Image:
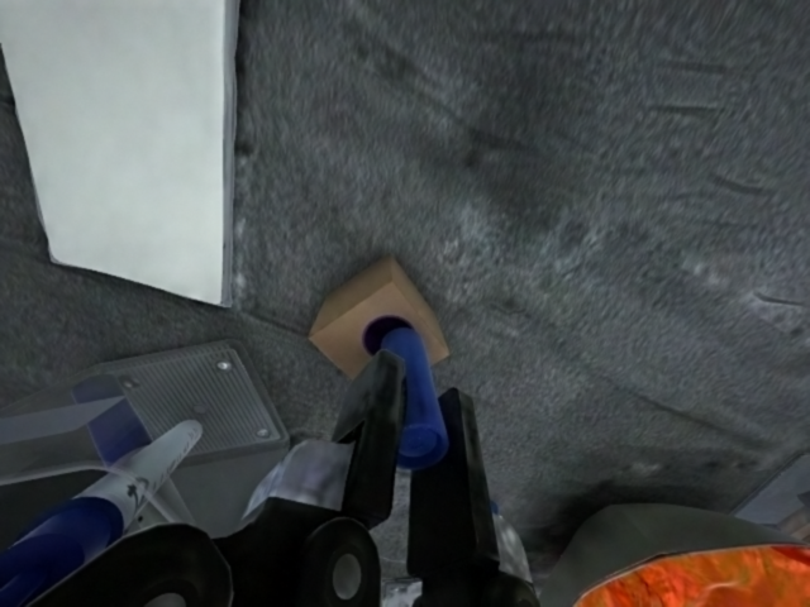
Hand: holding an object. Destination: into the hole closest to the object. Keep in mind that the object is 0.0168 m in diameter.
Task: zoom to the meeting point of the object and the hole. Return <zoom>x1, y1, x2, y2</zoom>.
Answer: <zoom>310, 290, 500, 480</zoom>
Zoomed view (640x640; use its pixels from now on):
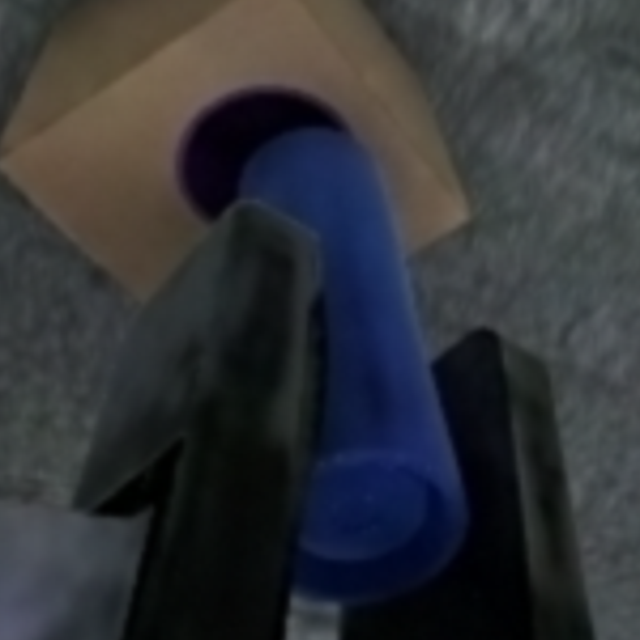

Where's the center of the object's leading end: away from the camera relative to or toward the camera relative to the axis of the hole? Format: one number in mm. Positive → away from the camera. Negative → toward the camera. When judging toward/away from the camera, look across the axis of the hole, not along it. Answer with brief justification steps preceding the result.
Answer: Leading end at [311, 190], hole at [267, 166]
Gap along the axis ≈ 2.5 mm
Pushed straight in, it lands at [309, 178]
Its miss has a component of 15.1 px away from the camera
Scale that way ≈ 7.25 px/mm
Offset = 15.1 / 7.25 = 2.1 mm
=> 2.1

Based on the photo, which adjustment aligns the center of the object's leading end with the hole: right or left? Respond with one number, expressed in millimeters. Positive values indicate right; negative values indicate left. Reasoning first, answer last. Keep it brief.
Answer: Leading end at [311, 190], hole at [267, 166]
Gap along the axis ≈ 2.5 mm
Pushed straight in, it lands at [309, 178]
Its miss has a component of 40.9 px right
Scale that way ≈ 8.59 px/mm
Offset = 40.9 / 8.59 = 4.8 mm
=> -4.8

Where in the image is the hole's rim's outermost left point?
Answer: [184, 173]

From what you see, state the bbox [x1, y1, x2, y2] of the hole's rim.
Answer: [183, 93, 350, 234]

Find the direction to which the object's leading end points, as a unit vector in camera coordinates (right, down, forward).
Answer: [-0.09, -0.41, 0.91]

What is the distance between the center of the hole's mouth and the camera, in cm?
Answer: 10.9 cm

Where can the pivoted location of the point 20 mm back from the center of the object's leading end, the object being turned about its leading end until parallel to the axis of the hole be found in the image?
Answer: [324, 306]
